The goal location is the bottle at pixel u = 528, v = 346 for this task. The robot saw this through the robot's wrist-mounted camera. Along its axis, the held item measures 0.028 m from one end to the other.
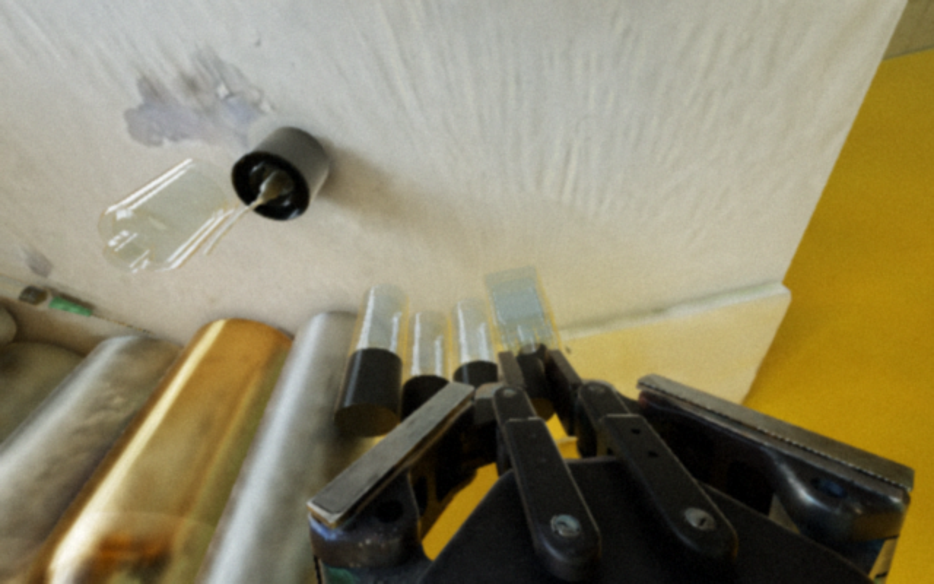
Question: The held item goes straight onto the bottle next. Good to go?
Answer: Not yet. Swing the held item's rear end 7 degrees farther from the camera, pivoting on its leading end. Shift the held item 5.4 mm right and 5.9 mm farther from the camera. Then push it straight on.
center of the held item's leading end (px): [523, 368]
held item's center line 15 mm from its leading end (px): [529, 390]
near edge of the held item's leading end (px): [519, 354]
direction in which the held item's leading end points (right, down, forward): [-0.04, -0.53, 0.85]
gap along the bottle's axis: 18.0 mm
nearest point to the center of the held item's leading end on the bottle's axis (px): [535, 372]
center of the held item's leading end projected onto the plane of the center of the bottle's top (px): [517, 341]
